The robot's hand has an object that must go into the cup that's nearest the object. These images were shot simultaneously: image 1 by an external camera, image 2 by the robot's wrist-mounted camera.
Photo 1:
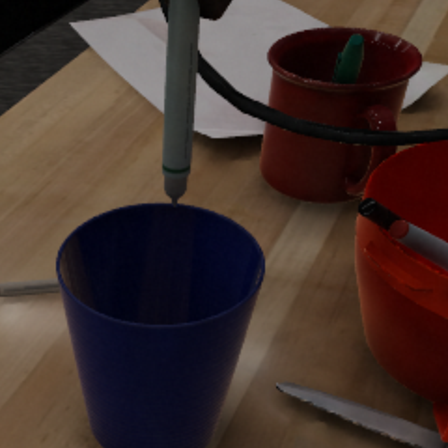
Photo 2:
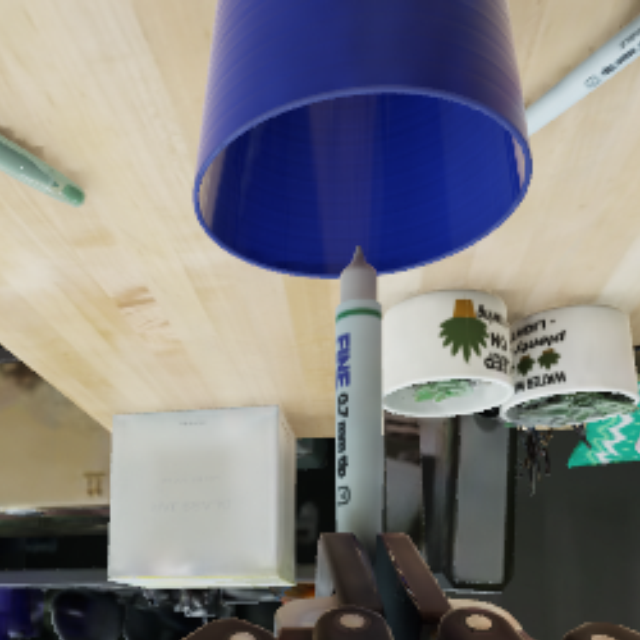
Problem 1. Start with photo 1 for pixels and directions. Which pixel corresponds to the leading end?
(174, 206)
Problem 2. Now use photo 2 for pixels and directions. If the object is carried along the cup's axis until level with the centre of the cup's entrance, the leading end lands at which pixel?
(358, 176)
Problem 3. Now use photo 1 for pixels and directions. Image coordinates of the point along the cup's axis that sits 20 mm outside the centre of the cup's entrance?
(160, 214)
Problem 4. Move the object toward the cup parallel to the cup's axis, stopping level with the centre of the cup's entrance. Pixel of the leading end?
(172, 243)
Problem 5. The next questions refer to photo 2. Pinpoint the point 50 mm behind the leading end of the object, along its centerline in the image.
(359, 458)
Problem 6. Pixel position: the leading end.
(358, 246)
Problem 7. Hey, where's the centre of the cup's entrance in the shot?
(355, 204)
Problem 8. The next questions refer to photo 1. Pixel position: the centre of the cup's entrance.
(158, 258)
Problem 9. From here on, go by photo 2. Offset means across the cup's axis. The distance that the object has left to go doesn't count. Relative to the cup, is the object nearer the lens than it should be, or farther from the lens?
Nearer
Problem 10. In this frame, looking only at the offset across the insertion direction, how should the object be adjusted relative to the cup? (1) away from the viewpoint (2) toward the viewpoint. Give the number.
1
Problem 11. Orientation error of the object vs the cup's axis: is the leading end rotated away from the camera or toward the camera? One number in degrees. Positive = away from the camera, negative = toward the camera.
0.0
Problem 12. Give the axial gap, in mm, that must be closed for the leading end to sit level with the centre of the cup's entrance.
17 mm
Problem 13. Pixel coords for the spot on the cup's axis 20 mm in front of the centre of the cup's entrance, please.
(356, 281)
